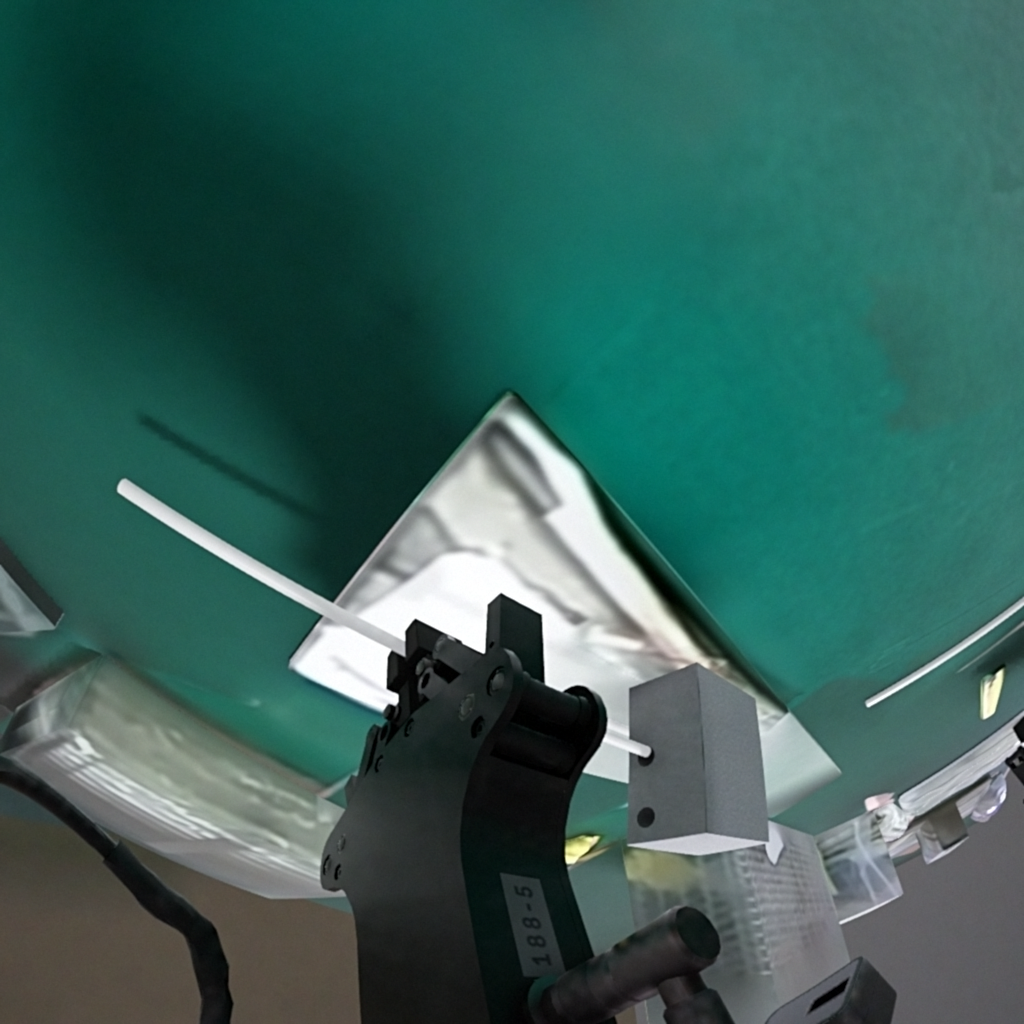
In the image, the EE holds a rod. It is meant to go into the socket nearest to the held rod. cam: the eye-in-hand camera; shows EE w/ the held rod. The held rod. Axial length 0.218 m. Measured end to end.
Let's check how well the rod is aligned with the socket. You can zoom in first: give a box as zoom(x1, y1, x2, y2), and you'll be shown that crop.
zoom(600, 700, 700, 800)
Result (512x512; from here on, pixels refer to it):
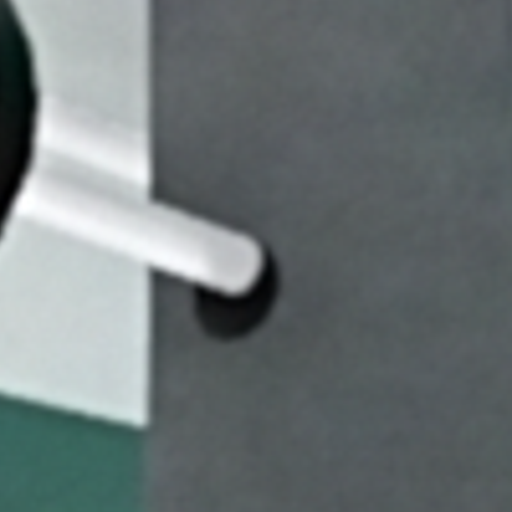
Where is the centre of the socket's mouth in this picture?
[235, 290]
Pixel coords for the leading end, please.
[243, 266]
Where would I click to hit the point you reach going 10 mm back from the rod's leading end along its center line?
[162, 236]
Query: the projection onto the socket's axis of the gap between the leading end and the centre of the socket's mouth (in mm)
3.2
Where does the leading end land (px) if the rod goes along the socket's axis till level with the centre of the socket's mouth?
[265, 274]
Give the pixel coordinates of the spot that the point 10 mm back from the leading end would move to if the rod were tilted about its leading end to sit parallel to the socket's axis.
[170, 238]
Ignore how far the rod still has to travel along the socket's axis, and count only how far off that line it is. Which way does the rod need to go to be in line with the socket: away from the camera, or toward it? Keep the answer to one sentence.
It needs to go away from the camera.
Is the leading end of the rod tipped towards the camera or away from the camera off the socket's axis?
Towards
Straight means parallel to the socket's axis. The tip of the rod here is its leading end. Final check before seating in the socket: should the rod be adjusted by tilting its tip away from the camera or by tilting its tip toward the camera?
It should be adjusted by tilting its tip 5° away from the camera.
